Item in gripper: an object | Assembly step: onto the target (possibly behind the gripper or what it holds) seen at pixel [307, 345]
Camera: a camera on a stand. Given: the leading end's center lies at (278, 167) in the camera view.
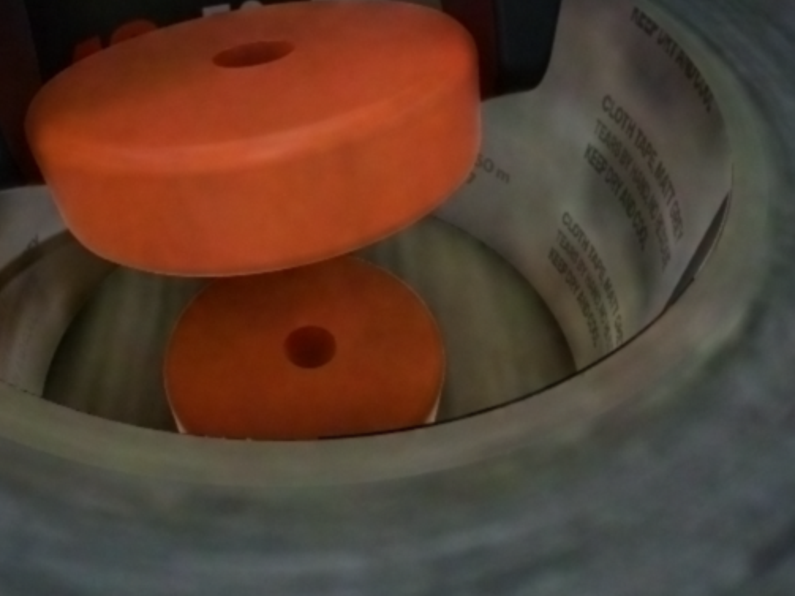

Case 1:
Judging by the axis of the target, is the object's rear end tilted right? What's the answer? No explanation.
no
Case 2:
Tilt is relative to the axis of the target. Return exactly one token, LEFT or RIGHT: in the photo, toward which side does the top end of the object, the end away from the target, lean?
LEFT
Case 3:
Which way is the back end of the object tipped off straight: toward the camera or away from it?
The back end is tipped away from the camera.
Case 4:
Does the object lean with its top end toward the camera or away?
away
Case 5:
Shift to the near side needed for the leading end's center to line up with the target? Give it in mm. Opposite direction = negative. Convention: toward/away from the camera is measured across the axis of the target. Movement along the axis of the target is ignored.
-3.8
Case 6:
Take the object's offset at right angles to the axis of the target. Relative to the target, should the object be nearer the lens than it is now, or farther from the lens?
Farther
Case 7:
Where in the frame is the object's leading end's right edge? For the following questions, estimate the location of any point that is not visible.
(475, 133)
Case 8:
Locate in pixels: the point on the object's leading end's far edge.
(281, 97)
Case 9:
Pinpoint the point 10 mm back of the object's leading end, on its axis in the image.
(252, 56)
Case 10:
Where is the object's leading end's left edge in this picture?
(74, 202)
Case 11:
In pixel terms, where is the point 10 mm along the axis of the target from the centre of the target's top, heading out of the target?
(304, 296)
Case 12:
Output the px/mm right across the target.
7.6
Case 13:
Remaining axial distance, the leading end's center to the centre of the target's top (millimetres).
32.5 mm
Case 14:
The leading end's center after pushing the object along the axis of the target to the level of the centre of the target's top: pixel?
(294, 370)
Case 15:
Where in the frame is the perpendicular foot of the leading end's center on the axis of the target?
(296, 141)
